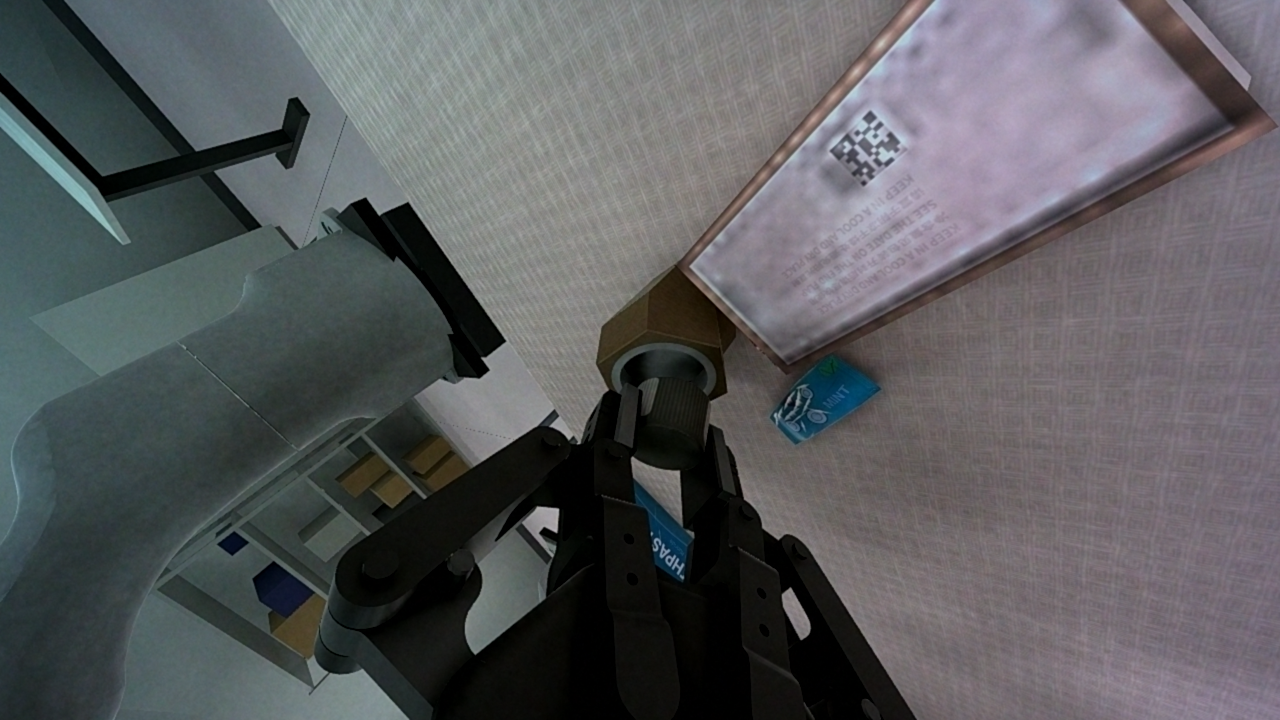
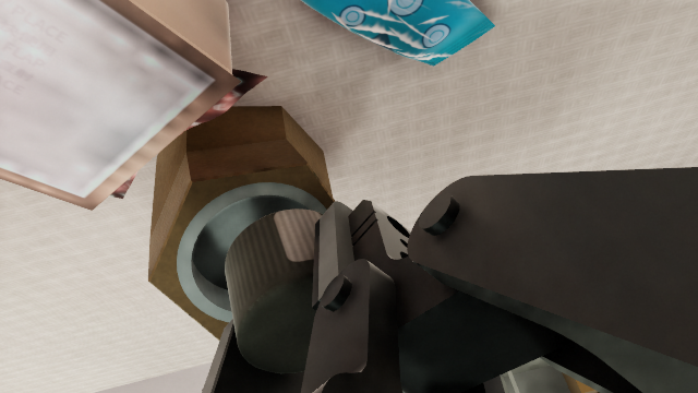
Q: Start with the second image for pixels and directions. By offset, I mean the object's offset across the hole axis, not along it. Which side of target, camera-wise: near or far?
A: Near.
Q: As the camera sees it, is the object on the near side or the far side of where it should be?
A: the near side
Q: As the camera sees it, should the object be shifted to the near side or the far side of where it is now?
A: the far side
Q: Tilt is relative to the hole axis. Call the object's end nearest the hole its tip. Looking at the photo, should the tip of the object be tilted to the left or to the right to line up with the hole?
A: To the left.
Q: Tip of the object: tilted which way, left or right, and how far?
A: 4° to the right
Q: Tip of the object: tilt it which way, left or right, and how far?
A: 4° to the left
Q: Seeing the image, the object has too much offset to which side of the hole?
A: The right
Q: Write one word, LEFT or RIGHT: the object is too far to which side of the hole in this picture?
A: RIGHT
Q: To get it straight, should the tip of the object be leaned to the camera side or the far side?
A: Lean it 10° to the far side.
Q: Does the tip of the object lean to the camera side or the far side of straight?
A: It leans to the camera side, by 10°.
